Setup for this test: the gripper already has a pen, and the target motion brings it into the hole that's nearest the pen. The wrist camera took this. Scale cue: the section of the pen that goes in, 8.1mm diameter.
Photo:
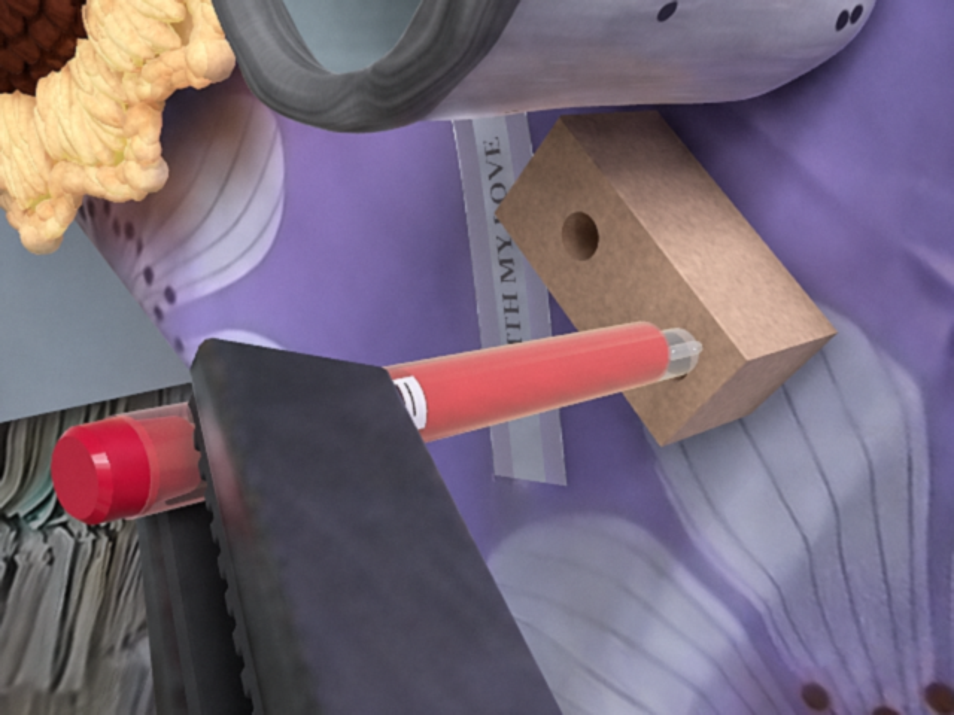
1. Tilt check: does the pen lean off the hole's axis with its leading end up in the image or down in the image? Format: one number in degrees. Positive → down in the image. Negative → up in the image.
+1
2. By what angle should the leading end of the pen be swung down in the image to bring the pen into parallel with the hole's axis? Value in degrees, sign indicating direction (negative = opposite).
-1
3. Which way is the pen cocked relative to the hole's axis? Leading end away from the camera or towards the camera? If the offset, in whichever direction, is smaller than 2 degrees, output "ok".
away
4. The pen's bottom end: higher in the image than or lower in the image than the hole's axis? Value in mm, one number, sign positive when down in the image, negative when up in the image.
-0.3
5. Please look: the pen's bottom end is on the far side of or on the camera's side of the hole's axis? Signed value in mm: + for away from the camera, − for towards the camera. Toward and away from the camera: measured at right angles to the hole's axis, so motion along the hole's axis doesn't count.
-8.9
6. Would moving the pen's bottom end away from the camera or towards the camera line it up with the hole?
away
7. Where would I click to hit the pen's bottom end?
(698, 346)
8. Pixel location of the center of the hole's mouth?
(669, 356)
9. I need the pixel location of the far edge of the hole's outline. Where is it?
(649, 362)
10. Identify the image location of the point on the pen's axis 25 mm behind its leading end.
(622, 364)
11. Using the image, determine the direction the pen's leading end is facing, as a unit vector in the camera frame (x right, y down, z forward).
[0.63, -0.12, 0.77]
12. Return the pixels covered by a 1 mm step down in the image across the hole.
5.5
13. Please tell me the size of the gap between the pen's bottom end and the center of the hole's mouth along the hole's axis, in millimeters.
2.5
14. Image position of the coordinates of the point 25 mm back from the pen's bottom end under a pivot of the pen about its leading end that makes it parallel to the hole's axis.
(606, 372)
